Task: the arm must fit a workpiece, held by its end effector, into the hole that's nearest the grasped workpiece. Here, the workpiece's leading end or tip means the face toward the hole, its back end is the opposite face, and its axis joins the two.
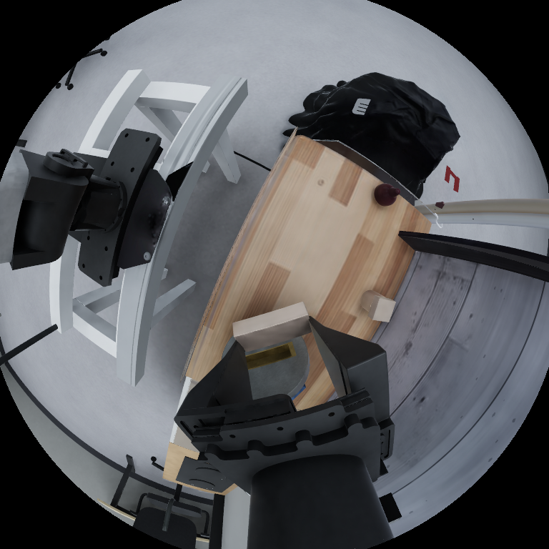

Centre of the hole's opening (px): (262, 358)
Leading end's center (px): (277, 336)
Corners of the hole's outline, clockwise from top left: (234, 359), (287, 343), (291, 356), (236, 371)
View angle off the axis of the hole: 25 degrees
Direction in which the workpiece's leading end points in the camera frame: [0.23, 0.71, 0.67]
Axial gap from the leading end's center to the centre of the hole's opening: 37.4 mm
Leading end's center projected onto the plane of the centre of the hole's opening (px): (284, 351)
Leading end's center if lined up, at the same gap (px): (250, 344)
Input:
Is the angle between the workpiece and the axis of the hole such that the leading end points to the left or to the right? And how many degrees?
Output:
Right, 1 degree
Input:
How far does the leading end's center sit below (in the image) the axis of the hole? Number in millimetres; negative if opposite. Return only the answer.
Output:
-5.9
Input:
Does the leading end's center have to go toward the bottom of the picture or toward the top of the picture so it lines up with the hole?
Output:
Down
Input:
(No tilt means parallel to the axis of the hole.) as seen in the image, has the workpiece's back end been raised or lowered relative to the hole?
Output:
it's been raised.
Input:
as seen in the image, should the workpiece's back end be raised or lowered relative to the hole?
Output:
it should be lowered.
